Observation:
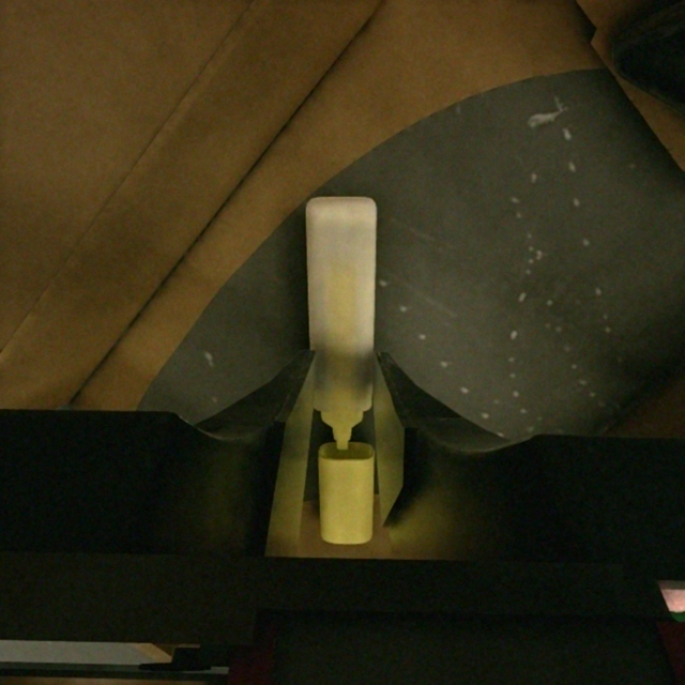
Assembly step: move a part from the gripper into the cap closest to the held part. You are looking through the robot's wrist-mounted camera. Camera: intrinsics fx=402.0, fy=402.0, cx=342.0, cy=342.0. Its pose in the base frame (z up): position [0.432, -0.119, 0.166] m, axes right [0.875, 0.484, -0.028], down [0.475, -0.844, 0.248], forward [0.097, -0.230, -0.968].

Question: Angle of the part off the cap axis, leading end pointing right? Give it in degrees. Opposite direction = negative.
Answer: -0.2
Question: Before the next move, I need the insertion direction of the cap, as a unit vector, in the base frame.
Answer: [0.49, -0.87, 0.00]
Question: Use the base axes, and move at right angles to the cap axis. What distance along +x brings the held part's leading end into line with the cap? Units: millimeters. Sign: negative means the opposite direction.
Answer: 1.5
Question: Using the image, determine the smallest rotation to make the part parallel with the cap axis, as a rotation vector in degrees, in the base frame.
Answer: [-8, -5, 0]
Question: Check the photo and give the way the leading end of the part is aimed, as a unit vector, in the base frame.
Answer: [0.48, -0.86, -0.16]
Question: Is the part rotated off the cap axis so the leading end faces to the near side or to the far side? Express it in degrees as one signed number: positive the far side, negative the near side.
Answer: 9.4
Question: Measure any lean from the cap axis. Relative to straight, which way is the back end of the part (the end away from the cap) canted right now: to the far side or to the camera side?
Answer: Camera side
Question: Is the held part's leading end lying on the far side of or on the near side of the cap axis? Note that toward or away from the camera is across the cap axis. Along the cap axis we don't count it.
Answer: near side
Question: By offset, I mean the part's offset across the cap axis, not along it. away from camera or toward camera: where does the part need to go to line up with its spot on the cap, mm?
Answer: away from camera, 1.7 mm
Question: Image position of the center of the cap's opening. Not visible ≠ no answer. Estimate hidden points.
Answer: (346, 450)
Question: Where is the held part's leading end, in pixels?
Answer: (342, 448)
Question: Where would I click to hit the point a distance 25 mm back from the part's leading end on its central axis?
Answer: (342, 397)
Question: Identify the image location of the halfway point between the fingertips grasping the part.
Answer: (342, 347)
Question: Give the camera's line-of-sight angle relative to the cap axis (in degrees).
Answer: 60.5
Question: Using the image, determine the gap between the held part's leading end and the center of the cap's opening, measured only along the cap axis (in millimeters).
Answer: 2.2
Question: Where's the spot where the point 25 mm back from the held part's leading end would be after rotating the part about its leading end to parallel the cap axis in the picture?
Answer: (341, 392)
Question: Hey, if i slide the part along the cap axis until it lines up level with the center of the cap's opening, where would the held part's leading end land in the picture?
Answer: (342, 452)
